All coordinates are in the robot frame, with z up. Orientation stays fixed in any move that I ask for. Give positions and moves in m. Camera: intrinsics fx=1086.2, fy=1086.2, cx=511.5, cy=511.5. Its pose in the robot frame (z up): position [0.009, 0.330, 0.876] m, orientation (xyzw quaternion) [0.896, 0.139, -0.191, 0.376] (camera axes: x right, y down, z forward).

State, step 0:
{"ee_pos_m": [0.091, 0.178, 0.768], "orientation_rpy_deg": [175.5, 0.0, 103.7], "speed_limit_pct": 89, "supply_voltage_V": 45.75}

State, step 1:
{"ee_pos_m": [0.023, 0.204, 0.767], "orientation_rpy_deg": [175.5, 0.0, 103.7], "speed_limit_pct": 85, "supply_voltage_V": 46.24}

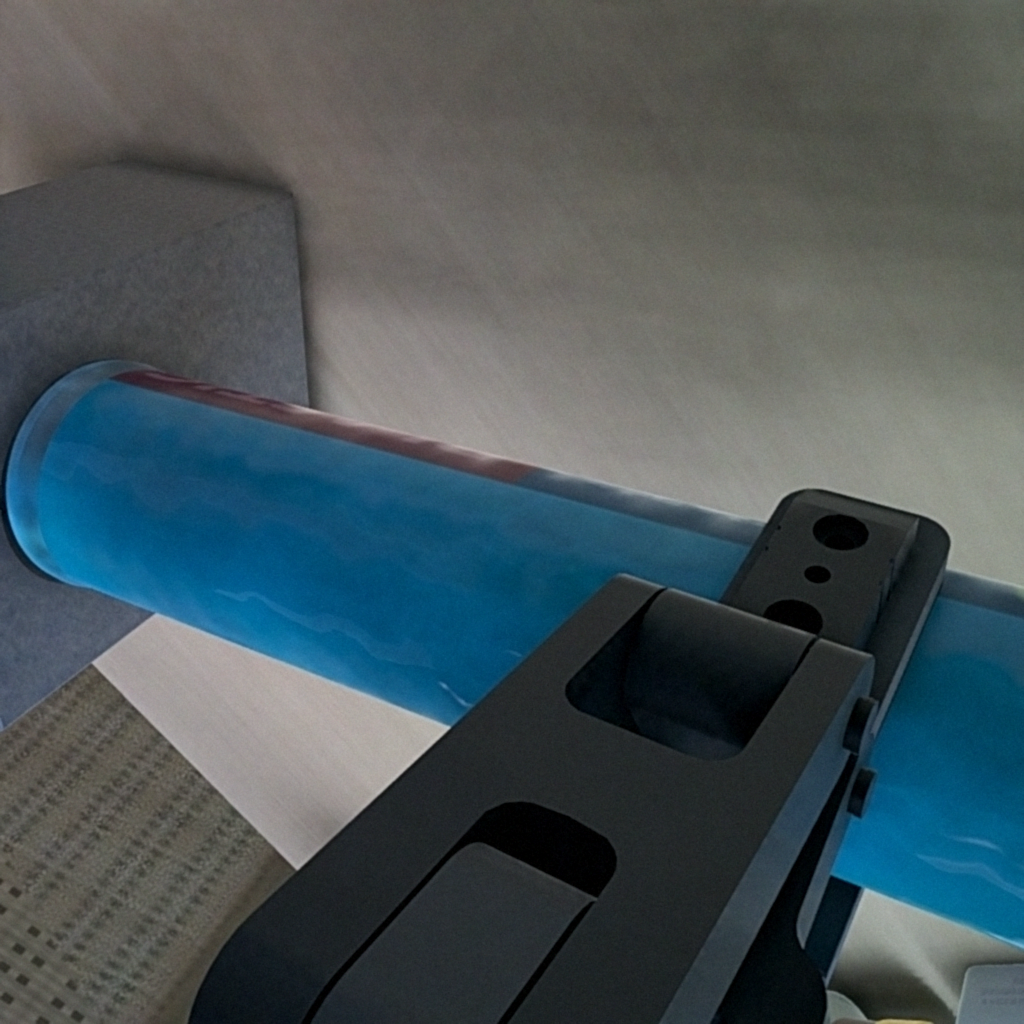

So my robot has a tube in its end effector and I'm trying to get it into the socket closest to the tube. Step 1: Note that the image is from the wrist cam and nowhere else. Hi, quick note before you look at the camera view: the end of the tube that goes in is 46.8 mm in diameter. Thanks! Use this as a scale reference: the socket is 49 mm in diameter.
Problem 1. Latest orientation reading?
[175.5, 0.0, 103.7]
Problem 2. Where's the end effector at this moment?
[0.023, 0.204, 0.767]
